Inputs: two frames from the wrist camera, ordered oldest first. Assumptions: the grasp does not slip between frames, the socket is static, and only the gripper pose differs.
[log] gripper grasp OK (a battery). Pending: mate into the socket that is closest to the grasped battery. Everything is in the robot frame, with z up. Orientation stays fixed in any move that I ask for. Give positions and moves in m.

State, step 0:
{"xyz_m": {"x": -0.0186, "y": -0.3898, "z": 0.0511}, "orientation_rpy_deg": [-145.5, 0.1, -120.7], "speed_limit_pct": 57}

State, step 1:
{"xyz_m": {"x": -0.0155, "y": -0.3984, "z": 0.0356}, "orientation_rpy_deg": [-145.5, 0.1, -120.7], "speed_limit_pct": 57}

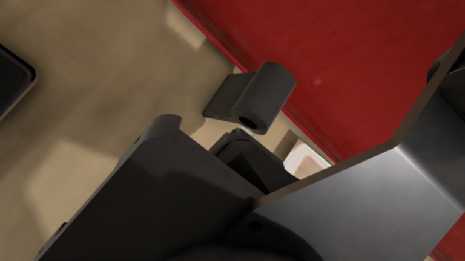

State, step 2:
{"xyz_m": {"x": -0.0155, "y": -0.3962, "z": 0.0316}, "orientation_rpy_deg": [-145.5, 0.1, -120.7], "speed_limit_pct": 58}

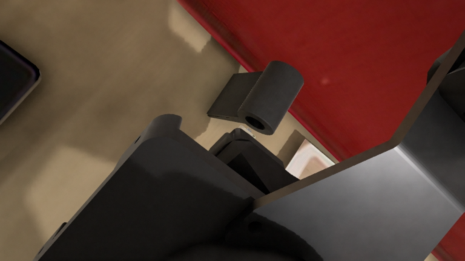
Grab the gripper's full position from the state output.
{"x": -0.0155, "y": -0.3962, "z": 0.0316}

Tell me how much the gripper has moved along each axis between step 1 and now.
{"x": 0.0000, "y": 0.0022, "z": -0.0040}

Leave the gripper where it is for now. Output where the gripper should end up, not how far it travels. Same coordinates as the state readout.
{"x": -0.0155, "y": -0.3962, "z": 0.0316}
